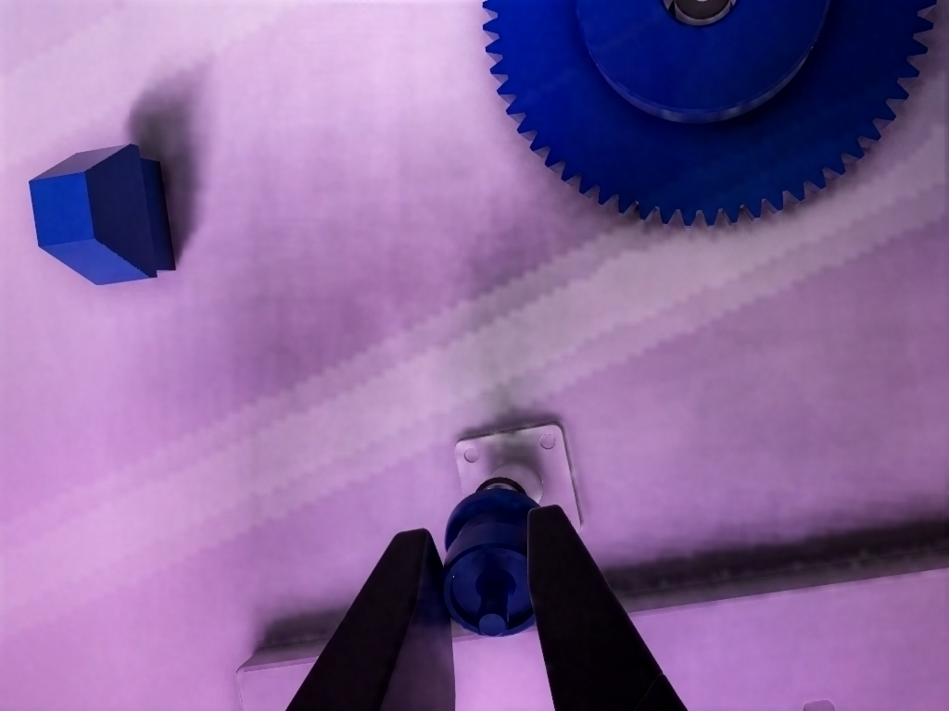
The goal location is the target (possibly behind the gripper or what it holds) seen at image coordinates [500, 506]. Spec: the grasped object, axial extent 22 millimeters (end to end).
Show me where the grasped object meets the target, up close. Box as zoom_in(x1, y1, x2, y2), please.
zoom_in(370, 450, 580, 660)
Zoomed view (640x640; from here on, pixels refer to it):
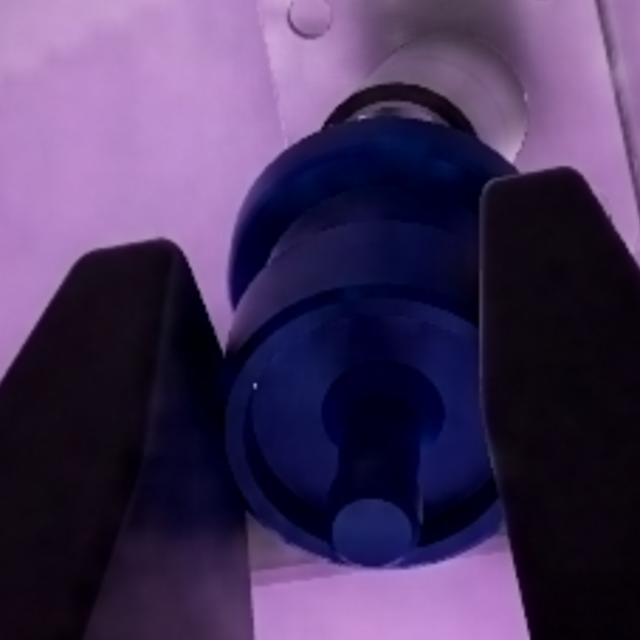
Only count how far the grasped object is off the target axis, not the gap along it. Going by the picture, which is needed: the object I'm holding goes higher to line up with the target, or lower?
higher
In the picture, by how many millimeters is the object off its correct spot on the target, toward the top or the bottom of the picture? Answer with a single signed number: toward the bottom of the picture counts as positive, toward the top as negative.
+2.0 mm
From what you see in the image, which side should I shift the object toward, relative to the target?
The left
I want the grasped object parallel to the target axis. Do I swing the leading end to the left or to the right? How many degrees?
8 deg right
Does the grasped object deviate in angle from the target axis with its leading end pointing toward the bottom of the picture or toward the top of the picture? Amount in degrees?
15 deg up
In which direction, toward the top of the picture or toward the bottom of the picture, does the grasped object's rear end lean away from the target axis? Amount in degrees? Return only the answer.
15 deg down
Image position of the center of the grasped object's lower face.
[393, 254]
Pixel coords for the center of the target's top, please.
[397, 173]
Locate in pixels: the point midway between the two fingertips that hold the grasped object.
[342, 298]
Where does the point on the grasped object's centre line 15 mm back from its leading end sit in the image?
[380, 433]
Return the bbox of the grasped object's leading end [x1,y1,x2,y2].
[232, 111, 556, 393]
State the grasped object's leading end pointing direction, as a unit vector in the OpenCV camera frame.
[0.06, -0.34, 0.94]
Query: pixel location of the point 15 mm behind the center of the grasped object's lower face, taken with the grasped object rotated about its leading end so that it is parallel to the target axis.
[328, 339]
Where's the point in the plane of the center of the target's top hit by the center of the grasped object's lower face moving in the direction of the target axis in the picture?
[423, 215]
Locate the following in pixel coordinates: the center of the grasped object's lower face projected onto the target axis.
[365, 210]
